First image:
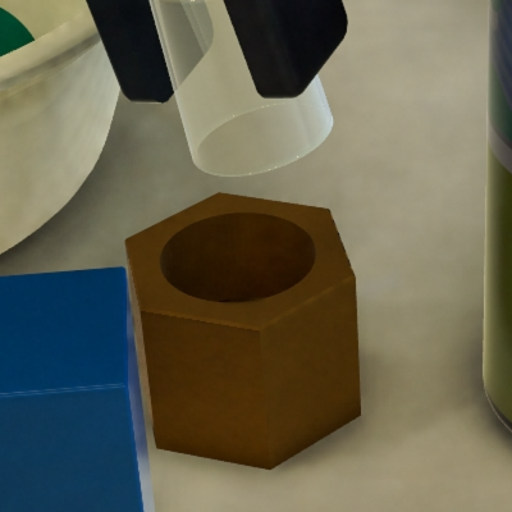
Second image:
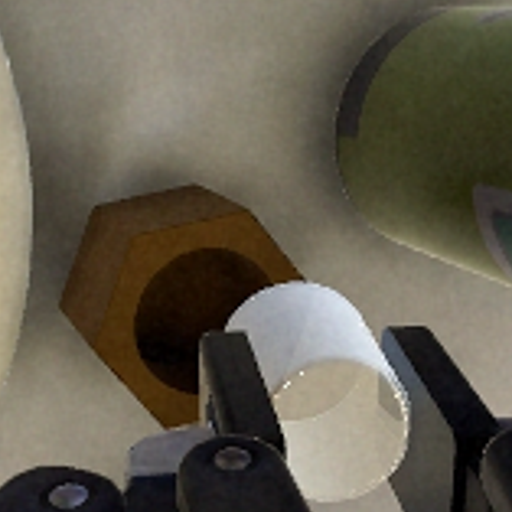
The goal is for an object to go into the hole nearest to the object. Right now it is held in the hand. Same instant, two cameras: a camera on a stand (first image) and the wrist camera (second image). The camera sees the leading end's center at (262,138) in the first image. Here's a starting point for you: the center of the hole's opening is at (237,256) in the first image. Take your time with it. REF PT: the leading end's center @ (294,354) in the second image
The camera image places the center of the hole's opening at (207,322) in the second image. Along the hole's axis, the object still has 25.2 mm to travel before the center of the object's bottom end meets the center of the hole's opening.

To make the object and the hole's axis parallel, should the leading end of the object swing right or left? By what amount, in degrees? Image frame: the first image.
left, 11.7 deg
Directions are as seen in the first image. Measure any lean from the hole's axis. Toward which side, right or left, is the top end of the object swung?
left
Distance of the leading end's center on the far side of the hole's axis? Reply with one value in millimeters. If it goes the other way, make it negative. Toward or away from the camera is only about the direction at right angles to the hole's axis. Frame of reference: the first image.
-2.5
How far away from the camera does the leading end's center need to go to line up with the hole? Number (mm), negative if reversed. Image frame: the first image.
2.5
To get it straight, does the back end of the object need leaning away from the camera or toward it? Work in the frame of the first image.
Toward the camera
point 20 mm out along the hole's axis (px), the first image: (230,159)
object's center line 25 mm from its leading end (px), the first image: (221,4)
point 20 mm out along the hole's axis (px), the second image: (246,353)
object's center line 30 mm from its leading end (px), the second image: (332,427)
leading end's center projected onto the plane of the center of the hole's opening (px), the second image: (240,315)
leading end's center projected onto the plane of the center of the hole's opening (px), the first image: (271,261)
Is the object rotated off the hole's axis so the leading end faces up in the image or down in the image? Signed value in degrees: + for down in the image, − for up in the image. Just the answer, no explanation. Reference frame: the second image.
-2.1
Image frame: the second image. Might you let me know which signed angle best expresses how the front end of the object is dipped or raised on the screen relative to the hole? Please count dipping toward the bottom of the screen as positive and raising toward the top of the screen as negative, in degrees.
-2.1°
